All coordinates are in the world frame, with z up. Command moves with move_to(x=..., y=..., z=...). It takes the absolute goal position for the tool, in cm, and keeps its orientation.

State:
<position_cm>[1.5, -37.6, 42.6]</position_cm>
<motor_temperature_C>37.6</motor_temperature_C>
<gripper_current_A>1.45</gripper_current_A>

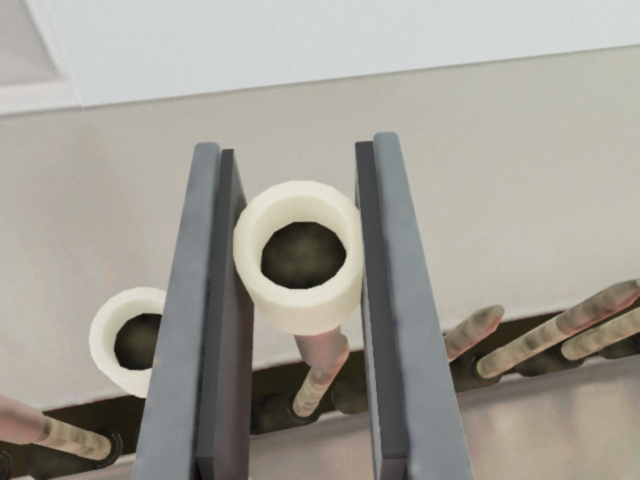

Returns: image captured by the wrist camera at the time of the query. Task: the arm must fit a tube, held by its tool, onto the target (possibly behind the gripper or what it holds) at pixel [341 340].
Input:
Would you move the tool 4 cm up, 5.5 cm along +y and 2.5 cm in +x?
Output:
move_to(x=4.0, y=-32.1, z=46.6)
